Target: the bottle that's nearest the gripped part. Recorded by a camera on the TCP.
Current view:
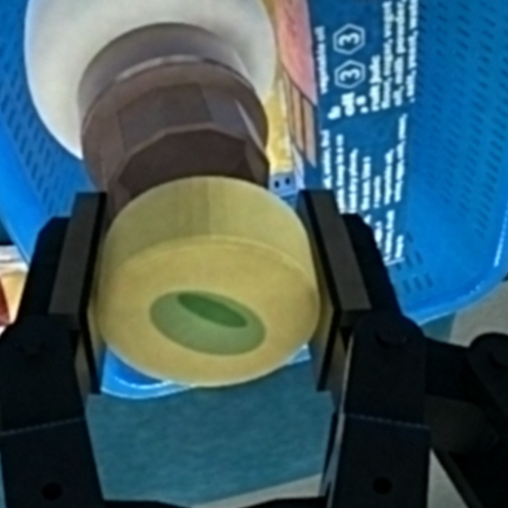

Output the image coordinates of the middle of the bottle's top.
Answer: x=190, y=191
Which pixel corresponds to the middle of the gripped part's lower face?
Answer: x=206, y=254
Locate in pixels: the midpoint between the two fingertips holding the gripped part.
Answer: x=205, y=239
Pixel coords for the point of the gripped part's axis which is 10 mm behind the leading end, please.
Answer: x=207, y=292
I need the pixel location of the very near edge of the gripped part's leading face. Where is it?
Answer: x=184, y=174
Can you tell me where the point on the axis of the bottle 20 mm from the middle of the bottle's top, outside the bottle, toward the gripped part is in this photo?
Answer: x=211, y=263
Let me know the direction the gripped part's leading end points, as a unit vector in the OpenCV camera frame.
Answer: [0.02, -0.67, 0.75]
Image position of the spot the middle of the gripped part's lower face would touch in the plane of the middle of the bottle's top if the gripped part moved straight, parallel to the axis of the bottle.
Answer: x=193, y=211
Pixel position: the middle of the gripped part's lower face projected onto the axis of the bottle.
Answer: x=202, y=234
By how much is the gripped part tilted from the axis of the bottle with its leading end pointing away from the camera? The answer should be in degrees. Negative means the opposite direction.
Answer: 5
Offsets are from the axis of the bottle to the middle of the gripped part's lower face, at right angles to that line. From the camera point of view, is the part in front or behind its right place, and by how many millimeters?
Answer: Behind, 5.7 mm
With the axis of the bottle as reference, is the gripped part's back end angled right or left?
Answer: Left
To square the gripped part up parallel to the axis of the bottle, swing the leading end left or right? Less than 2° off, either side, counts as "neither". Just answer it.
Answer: Left
